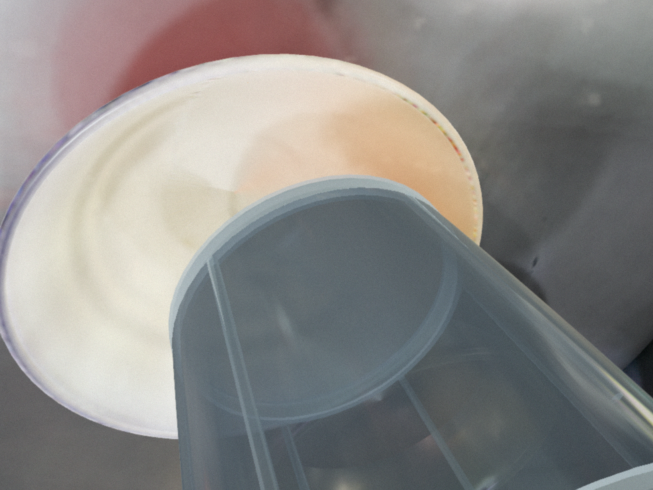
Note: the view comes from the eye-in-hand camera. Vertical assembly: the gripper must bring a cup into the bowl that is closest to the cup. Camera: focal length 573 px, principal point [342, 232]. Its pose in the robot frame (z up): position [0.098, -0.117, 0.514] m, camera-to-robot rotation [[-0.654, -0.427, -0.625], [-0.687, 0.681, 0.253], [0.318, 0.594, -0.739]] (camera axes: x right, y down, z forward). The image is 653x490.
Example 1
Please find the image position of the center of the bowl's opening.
[268, 292]
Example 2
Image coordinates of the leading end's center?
[320, 304]
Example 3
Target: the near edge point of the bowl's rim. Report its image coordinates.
[182, 85]
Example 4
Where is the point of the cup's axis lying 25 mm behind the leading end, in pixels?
[341, 344]
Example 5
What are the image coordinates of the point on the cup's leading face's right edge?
[451, 247]
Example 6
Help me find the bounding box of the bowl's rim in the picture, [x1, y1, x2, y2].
[5, 69, 475, 436]
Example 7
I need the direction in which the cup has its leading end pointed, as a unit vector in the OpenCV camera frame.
[-0.36, -0.55, 0.75]
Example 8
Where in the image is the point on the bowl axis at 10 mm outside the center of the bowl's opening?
[274, 308]
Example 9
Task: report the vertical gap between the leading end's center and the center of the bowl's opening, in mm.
6.5
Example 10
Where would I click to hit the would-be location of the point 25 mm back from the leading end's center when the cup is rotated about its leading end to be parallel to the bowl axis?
[338, 346]
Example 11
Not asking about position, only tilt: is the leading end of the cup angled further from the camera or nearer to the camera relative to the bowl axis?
Further
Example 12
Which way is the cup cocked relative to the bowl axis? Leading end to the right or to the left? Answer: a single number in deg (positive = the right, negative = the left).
-3
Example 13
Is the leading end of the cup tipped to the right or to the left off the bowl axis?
Left
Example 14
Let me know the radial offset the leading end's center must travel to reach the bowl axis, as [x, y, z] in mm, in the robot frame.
[20.1, 9.9, 0.0]
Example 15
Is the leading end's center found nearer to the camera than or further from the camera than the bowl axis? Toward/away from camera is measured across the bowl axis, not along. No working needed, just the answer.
Further
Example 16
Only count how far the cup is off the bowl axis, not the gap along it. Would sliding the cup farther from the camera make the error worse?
Yes
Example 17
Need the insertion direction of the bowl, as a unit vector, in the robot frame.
[0.00, 0.00, -1.00]
